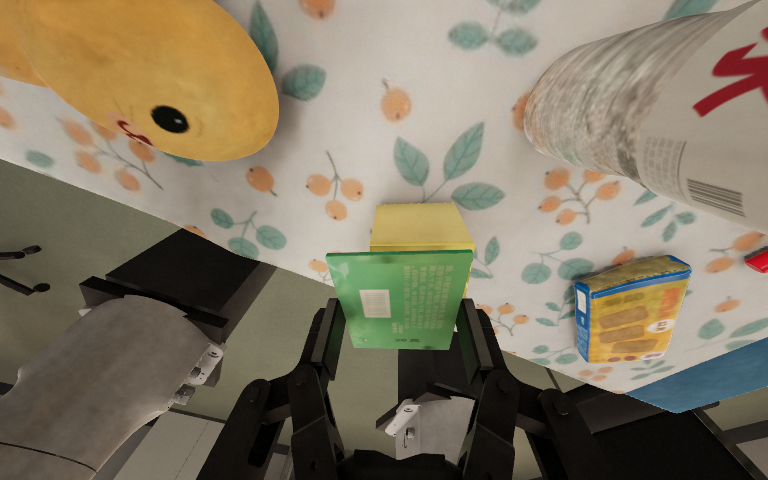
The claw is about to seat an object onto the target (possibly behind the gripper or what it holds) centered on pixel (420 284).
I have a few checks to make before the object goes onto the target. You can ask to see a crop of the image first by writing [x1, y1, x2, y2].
[240, 100, 530, 390]
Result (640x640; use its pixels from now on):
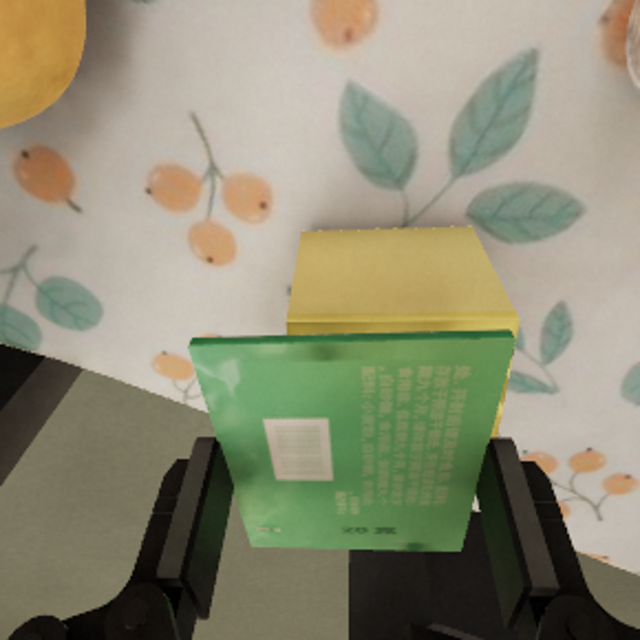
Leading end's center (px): (350, 459)
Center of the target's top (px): (397, 406)
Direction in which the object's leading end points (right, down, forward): [0.05, -0.64, 0.76]
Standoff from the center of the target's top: 32.9 mm
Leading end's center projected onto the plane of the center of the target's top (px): (350, 379)
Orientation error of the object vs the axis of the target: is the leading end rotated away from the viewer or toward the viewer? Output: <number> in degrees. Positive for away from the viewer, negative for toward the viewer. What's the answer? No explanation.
-7
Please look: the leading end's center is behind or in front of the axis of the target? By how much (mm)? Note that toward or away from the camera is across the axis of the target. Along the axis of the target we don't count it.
In front, 13.1 mm
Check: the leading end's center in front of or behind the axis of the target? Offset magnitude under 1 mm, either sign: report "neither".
In front
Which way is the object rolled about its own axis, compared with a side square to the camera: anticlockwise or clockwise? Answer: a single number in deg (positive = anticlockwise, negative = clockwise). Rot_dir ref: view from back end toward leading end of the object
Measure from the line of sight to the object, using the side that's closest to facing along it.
2
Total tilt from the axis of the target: 7°
